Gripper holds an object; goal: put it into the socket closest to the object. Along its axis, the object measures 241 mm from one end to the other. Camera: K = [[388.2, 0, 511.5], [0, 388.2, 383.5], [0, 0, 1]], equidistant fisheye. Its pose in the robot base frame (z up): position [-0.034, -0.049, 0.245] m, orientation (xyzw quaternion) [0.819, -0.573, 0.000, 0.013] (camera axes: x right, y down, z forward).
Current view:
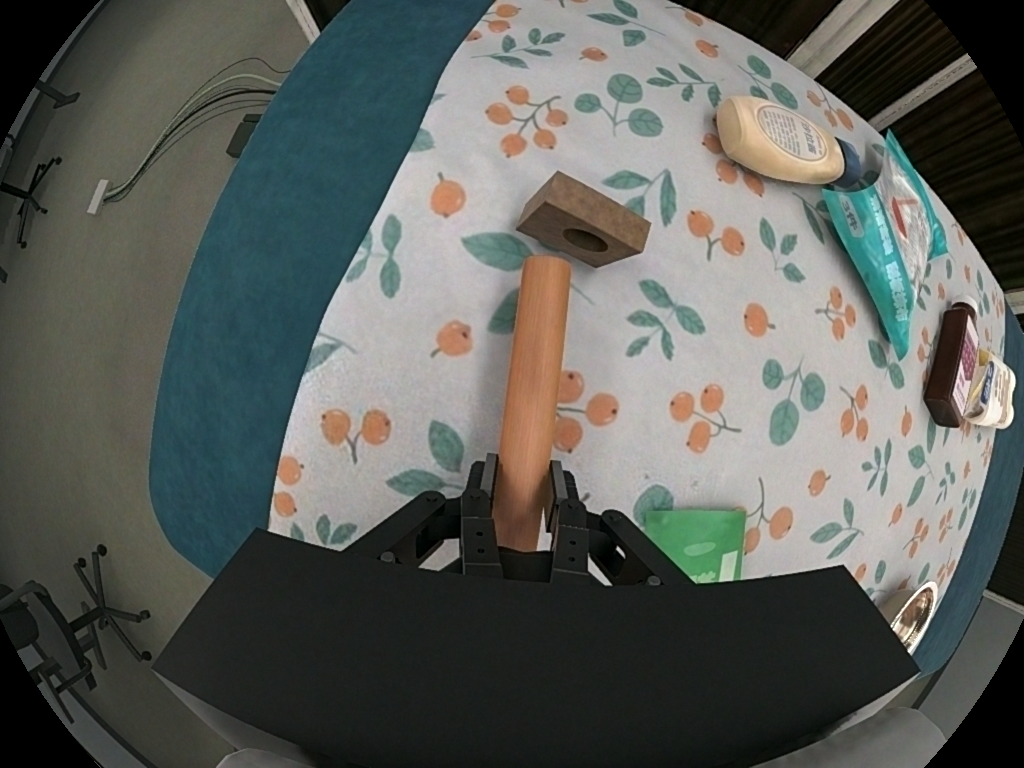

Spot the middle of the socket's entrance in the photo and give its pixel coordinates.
[585, 240]

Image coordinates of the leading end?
[547, 262]

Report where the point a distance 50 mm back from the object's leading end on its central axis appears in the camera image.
[537, 352]

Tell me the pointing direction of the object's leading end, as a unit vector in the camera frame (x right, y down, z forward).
[0.12, -0.99, 0.02]

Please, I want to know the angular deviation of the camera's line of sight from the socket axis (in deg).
67°

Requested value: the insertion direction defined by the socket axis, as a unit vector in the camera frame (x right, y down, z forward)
[0.34, -0.94, -0.01]

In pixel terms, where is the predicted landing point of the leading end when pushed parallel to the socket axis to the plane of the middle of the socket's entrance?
[559, 230]

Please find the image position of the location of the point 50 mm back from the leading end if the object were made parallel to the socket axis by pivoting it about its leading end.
[516, 347]

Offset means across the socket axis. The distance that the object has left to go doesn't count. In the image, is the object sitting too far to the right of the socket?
No

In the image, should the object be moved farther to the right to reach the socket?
Yes

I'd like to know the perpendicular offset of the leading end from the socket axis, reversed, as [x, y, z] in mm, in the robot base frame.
[0.0, -15.3, -0.9]

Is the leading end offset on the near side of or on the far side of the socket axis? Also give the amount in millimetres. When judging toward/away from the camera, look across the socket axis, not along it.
near side, 1.5 mm

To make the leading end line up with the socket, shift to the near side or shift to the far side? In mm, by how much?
far side, 1.5 mm

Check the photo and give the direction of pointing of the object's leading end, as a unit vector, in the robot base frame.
[0.97, 0.22, -0.04]

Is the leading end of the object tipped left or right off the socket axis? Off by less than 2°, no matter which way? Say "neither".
left

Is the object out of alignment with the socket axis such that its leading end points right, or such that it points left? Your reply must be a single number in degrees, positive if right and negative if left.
-13

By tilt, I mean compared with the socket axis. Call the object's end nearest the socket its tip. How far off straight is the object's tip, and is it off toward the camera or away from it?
2°, away from the camera

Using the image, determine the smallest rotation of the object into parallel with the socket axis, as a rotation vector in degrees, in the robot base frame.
[0, -2, -13]

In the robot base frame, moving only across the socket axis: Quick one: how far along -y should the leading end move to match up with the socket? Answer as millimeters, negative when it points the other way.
15.3

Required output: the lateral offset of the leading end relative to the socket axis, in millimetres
15.4 mm
